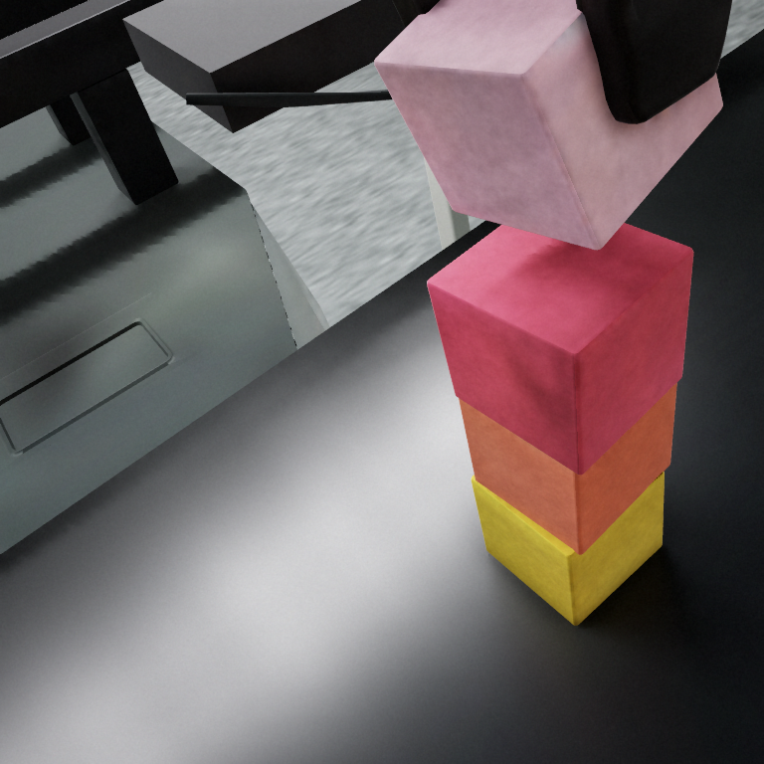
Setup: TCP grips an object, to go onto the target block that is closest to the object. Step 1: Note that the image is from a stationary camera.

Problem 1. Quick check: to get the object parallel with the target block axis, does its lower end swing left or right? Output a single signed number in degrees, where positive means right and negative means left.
-15
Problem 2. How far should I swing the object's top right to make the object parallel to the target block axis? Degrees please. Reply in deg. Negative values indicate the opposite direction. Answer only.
+15
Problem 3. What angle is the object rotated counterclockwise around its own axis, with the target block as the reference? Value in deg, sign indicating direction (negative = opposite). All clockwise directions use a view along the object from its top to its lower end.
0
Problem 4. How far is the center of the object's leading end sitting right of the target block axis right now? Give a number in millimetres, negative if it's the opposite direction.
+5.4
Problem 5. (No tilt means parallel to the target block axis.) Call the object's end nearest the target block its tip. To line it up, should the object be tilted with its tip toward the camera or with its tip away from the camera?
Tilt it 5° with its tip toward the camera.
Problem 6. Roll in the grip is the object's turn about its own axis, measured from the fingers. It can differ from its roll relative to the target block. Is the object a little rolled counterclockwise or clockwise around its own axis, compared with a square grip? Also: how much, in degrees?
1° clockwise
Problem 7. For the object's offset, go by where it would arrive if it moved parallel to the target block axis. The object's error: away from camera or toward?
Away from the camera.
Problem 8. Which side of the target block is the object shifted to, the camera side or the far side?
The far side, 4.7 mm.
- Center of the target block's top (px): [556, 264]
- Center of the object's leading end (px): [580, 163]
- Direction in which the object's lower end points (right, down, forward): [0.47, 0.59, 0.66]
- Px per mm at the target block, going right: 5.4
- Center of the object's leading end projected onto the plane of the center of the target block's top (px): [583, 246]
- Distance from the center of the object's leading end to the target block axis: 7.1 mm
